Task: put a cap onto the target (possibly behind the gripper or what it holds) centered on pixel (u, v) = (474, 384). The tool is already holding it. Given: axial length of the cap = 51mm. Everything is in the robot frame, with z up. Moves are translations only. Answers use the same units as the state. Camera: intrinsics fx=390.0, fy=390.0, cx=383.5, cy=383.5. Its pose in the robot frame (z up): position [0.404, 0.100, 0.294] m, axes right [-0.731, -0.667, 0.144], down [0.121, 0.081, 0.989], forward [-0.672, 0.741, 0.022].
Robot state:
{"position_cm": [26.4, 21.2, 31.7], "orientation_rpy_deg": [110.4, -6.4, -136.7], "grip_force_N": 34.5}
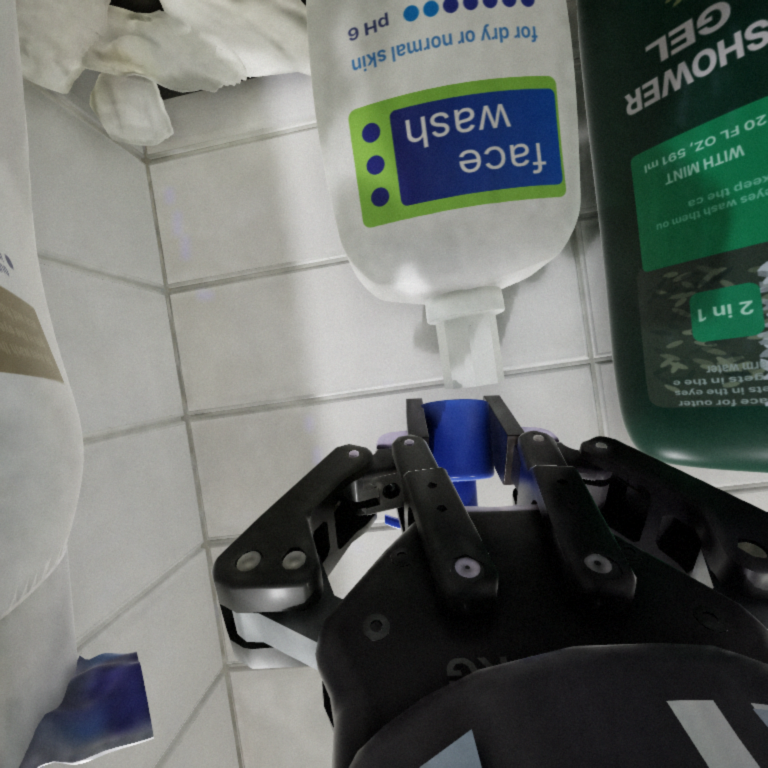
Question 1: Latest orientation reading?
[110.4, -6.4, -136.7]
